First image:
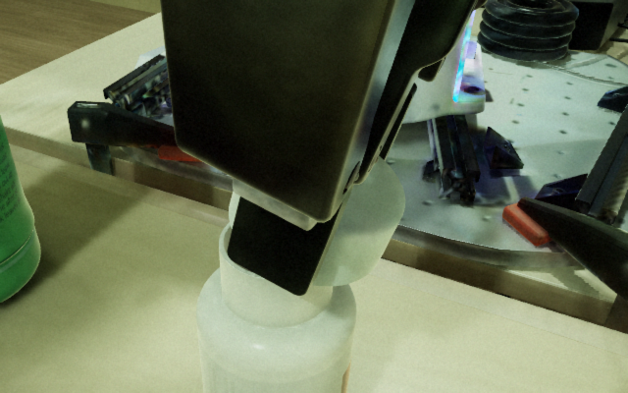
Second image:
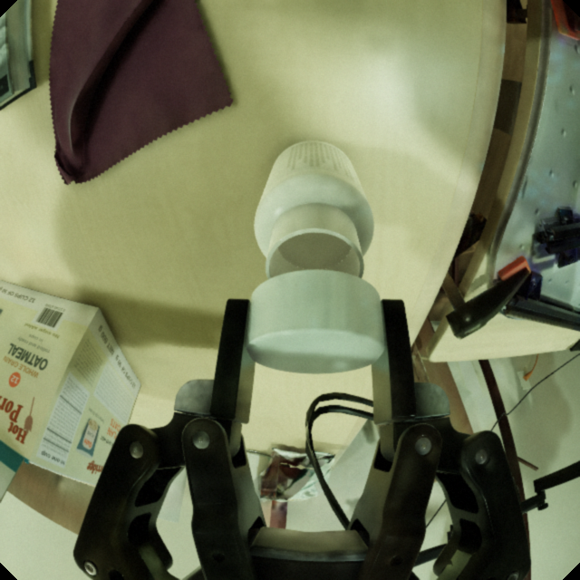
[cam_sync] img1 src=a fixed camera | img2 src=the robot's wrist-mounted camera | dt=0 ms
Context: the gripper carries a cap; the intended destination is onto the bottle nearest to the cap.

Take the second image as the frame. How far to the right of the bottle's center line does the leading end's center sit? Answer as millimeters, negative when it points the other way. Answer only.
0

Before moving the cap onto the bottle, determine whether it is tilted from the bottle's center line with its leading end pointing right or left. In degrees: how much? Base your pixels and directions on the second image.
0°

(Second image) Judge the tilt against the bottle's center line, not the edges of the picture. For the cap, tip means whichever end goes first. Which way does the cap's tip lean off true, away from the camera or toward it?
Toward

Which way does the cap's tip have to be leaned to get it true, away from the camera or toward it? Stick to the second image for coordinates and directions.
Away

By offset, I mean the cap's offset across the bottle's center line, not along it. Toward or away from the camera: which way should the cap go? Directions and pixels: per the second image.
Toward the camera

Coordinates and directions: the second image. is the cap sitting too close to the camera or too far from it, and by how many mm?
too far from the camera, 9 mm
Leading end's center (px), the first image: (307, 224)
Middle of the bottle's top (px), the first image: (277, 239)
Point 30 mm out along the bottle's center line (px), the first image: (278, 149)
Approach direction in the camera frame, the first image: [-0.04, 0.83, 0.56]
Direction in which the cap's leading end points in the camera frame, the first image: [-0.29, 0.74, 0.61]
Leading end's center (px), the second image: (315, 306)
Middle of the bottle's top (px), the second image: (314, 271)
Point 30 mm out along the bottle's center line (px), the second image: (314, 344)
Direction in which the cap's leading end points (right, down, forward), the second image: [0.05, -0.86, 0.52]
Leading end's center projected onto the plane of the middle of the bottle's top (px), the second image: (315, 290)
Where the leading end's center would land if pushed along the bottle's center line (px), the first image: (306, 247)
